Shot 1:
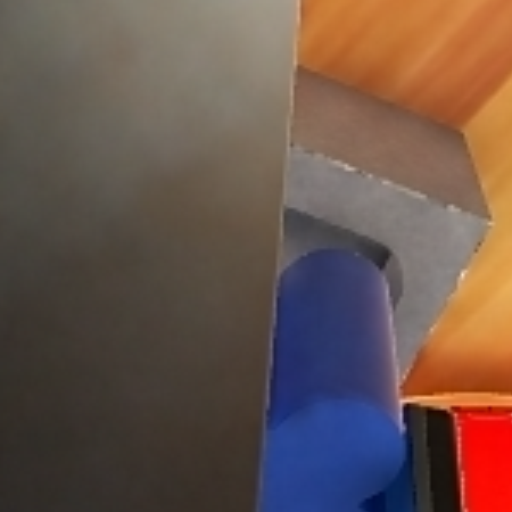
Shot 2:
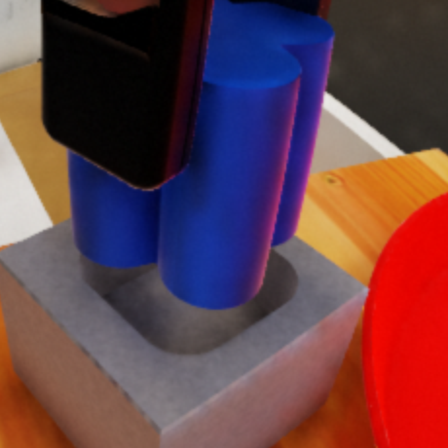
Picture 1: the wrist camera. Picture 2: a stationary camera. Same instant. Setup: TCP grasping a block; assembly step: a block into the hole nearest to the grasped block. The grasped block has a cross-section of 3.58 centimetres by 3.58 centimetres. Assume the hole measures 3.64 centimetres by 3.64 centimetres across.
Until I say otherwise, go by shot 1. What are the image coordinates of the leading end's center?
x=273, y=341
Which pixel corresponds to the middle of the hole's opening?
x=278, y=308
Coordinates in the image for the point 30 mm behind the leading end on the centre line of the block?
x=268, y=460
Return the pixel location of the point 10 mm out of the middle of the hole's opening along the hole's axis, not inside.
x=277, y=340
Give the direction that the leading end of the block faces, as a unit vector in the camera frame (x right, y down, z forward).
[0.03, -0.48, 0.87]
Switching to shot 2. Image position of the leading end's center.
x=188, y=225
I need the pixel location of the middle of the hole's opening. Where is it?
x=188, y=269
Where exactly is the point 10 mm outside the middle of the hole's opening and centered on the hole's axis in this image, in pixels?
x=192, y=229
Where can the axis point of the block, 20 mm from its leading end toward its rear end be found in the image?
x=196, y=131
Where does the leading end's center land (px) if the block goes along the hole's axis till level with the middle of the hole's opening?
x=185, y=270
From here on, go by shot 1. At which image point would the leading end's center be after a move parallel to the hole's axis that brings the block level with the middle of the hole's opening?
x=273, y=305
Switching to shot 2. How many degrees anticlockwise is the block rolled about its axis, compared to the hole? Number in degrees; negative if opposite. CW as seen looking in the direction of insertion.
21
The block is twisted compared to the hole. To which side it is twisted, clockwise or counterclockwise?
Counterclockwise
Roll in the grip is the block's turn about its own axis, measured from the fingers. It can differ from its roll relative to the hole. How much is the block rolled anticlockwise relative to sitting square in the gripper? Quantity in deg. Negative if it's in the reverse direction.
8
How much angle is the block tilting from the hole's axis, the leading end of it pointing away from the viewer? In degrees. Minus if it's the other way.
1
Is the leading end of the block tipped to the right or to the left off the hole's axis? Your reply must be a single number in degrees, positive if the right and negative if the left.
-1
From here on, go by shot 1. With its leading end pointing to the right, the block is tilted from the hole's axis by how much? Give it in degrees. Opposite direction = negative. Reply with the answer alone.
1
